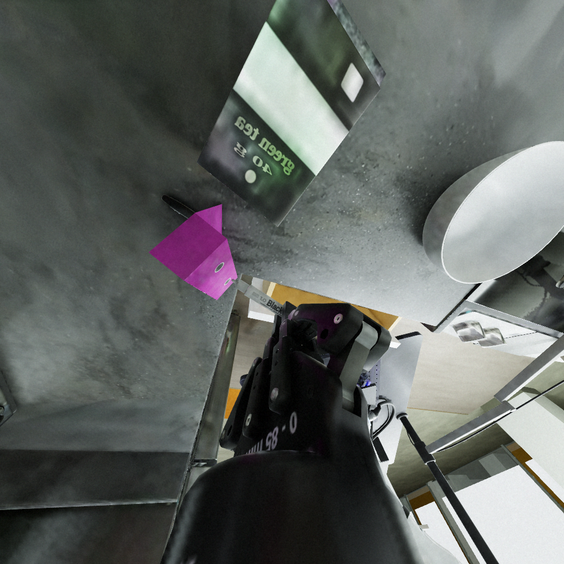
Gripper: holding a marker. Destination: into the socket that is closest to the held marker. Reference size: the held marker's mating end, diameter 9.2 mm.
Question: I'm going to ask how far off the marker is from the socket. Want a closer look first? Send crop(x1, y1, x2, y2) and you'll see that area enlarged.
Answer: crop(160, 230, 260, 330)
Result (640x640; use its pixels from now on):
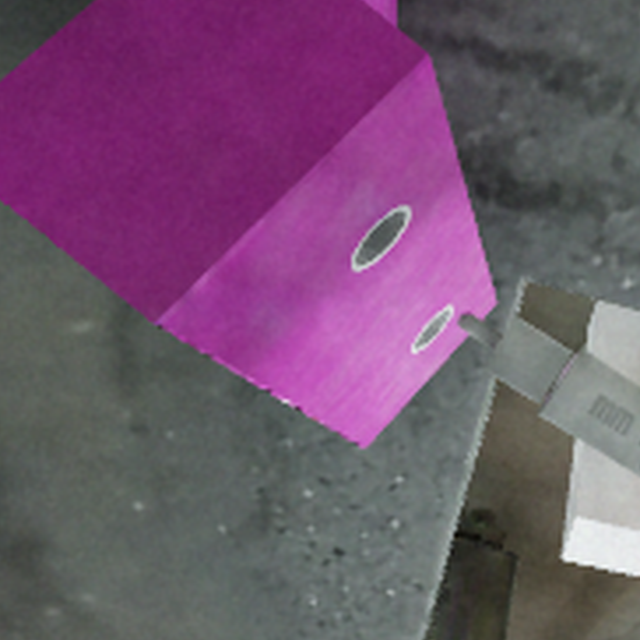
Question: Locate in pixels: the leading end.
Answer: (458, 316)
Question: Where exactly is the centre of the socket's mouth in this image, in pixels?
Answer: (381, 238)
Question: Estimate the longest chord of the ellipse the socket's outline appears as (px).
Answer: 72 px
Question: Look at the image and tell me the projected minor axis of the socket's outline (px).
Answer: 23 px
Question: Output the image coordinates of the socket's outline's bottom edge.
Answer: (356, 265)
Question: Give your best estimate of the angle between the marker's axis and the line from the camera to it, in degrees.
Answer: 87°
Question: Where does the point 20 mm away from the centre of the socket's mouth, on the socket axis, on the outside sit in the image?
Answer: (481, 319)
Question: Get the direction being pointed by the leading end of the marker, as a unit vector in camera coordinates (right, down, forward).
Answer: [-0.82, -0.55, -0.19]
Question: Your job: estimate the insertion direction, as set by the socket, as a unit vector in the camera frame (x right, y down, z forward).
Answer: [-0.78, -0.63, -0.01]
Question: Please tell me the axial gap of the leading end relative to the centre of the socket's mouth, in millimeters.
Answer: 19 mm
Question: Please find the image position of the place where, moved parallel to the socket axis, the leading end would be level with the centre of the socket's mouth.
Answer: (360, 236)
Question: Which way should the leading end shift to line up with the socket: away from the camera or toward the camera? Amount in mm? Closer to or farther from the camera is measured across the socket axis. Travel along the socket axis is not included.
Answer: away, 8 mm
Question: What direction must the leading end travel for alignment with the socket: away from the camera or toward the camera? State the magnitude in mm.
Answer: away, 8 mm
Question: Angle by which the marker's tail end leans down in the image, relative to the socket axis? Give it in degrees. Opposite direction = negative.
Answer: -7
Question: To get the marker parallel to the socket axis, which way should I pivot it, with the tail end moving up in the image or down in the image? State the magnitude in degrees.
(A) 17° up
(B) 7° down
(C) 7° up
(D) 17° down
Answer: B
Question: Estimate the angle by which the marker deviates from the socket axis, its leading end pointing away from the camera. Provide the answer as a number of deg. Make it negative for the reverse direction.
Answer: -9
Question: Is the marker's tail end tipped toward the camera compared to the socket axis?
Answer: no
